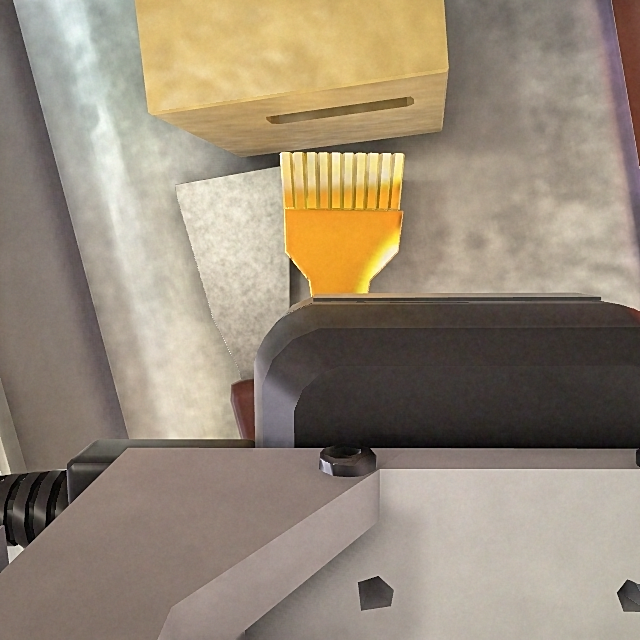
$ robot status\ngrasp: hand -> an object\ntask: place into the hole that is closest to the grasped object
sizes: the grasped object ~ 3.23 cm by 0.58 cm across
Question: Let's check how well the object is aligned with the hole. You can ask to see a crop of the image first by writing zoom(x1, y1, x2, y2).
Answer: zoom(210, 10, 490, 290)
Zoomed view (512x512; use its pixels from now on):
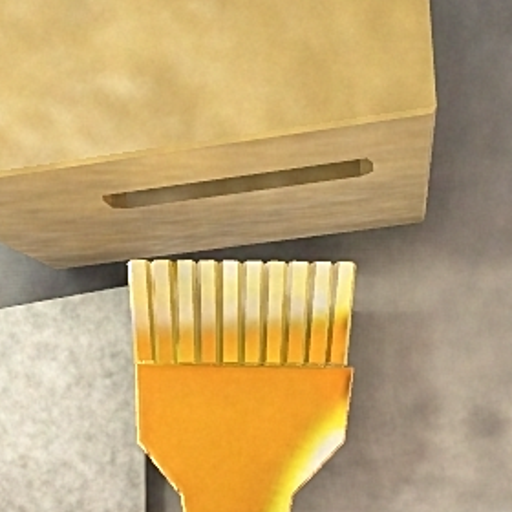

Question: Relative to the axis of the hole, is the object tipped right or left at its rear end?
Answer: Left

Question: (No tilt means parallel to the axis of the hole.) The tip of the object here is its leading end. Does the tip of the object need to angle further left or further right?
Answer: Further left

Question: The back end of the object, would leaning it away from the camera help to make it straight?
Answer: Yes

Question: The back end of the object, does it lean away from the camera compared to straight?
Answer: No

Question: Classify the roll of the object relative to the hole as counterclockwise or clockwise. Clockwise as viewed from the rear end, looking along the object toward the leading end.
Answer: Clockwise

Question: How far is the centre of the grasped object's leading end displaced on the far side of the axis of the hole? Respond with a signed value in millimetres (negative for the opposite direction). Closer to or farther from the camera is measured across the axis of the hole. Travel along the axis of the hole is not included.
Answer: 9.3

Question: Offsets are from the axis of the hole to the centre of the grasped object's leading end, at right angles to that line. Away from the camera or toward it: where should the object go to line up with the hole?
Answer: Toward it

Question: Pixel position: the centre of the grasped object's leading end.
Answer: [241, 264]

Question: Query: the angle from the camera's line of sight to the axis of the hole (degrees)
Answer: 77.0°

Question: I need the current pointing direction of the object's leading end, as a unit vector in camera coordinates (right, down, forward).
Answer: [0.01, -1.00, -0.07]

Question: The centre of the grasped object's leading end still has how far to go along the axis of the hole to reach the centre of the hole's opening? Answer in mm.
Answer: 8.8 mm

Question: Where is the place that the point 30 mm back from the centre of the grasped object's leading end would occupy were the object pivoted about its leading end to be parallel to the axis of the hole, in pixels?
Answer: [260, 474]

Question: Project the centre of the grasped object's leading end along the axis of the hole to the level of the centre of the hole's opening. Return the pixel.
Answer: [236, 201]

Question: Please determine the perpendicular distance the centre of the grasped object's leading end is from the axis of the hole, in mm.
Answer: 9.3 mm
